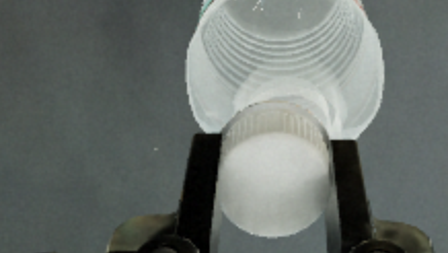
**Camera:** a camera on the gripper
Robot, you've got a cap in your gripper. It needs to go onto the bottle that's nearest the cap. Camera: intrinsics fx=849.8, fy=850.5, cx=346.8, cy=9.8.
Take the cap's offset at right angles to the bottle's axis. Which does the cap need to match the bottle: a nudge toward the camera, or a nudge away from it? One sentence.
It needs a nudge away from the camera.
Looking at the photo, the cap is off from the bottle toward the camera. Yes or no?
Yes
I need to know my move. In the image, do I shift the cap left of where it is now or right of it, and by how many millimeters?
Right of it, 3 mm
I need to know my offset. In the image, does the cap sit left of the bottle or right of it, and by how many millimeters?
Left of it, 3 mm
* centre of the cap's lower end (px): [273, 153]
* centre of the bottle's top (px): [287, 135]
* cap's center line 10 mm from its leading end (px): [273, 173]
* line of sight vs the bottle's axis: 23.6°
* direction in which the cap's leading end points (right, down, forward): [-0.09, -0.29, 0.95]
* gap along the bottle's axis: 15 mm
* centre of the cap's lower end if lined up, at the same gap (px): [288, 160]
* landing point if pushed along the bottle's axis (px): [273, 128]
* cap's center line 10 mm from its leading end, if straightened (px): [273, 172]
